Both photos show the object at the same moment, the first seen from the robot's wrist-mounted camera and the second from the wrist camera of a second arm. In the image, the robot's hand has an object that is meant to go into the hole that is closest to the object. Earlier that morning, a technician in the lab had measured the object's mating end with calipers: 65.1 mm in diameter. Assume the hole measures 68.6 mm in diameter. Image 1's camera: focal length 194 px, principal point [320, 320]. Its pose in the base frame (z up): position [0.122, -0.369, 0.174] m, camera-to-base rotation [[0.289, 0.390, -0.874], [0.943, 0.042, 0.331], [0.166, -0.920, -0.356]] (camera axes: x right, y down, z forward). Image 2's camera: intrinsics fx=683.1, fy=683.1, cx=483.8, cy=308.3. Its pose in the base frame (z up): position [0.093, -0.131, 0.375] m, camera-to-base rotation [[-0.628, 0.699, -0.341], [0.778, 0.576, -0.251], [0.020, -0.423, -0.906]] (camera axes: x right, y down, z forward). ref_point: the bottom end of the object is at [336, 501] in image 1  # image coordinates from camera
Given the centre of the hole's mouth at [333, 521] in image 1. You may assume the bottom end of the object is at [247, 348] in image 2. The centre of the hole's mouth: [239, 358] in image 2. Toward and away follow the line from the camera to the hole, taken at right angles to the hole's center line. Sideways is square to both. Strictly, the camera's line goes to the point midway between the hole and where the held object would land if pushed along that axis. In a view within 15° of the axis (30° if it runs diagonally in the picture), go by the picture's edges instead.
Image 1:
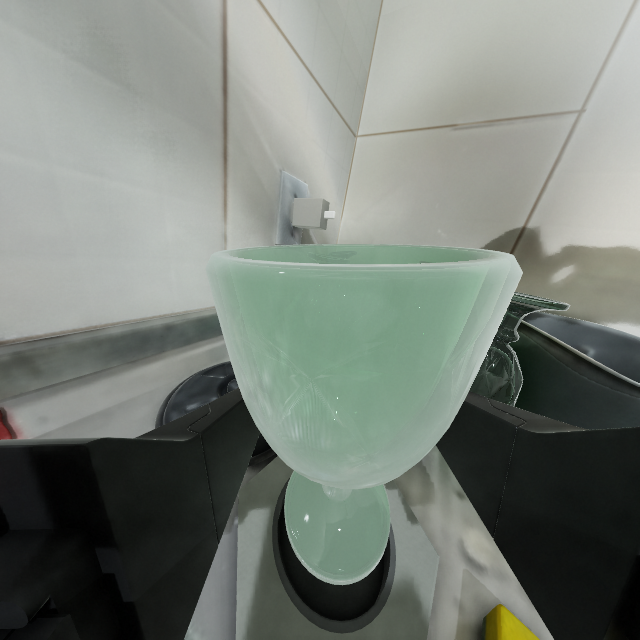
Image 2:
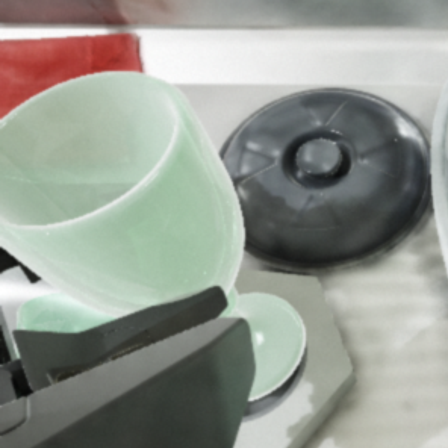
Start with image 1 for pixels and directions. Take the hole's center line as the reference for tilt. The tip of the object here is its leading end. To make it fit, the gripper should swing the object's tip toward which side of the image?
Left
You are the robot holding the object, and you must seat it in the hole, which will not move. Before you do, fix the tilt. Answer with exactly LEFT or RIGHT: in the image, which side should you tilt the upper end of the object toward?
RIGHT
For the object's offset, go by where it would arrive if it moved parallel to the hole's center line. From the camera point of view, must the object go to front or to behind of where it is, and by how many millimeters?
To front, 6.4 mm
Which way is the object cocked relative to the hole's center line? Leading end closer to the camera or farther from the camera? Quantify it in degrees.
6.8° farther
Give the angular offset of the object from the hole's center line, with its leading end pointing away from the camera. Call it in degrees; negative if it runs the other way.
+6.8
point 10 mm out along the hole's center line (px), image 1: [337, 511]
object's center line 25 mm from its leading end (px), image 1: [337, 478]
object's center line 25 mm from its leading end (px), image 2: [227, 325]
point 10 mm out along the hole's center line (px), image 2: [233, 351]
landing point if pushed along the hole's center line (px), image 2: [250, 352]
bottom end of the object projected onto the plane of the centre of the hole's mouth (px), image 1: [334, 507]
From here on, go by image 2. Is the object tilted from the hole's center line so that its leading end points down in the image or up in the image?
down
